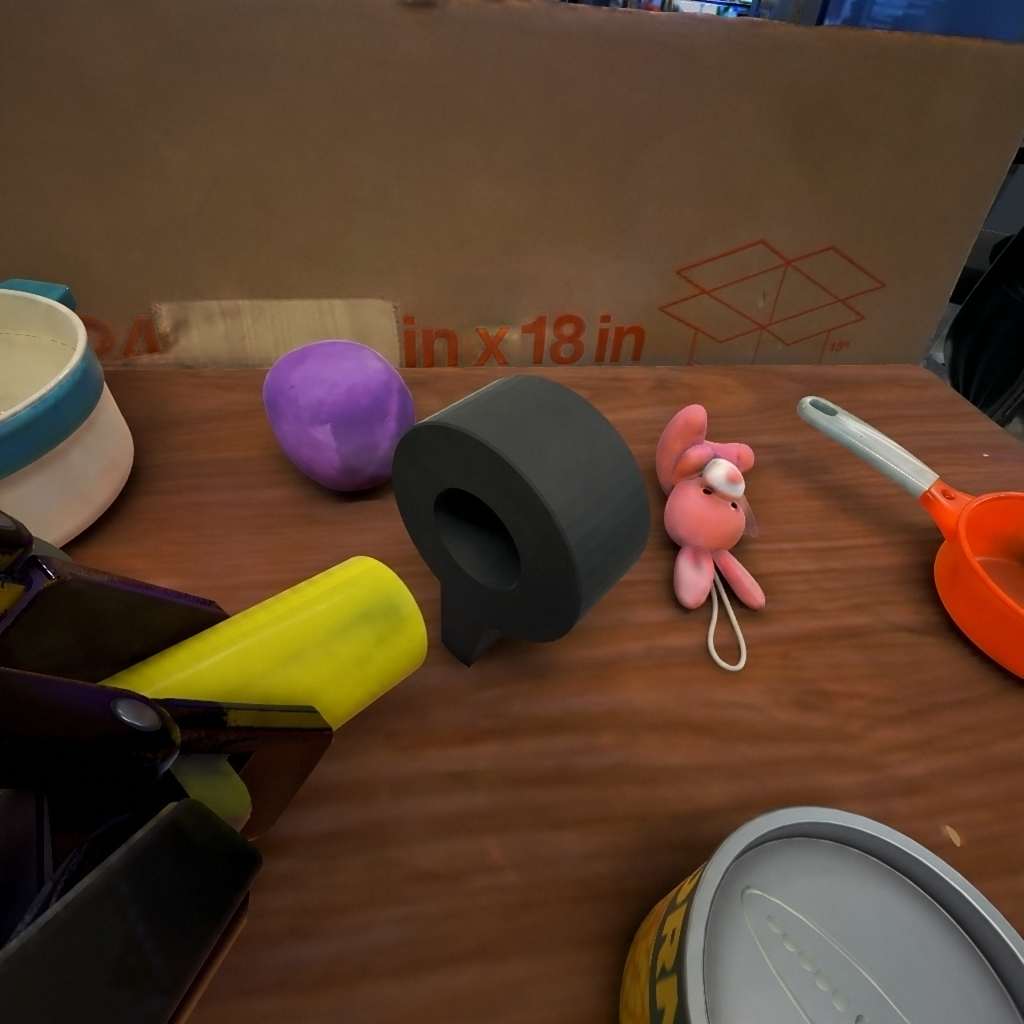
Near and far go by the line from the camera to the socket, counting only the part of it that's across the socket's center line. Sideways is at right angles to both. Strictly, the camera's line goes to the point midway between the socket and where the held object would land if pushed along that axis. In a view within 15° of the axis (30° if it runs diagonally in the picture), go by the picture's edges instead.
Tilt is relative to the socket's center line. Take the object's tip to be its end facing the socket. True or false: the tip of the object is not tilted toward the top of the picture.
True
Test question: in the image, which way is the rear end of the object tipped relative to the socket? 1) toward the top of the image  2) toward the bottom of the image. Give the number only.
1
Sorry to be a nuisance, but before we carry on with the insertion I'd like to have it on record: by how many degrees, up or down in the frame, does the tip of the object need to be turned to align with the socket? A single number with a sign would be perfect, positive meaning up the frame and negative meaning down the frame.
+5.6°
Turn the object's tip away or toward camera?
toward
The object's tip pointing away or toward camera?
away
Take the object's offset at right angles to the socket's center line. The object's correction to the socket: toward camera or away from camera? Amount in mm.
Toward camera, 1.9 mm.
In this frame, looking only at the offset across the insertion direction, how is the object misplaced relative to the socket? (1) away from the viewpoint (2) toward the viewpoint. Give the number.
1
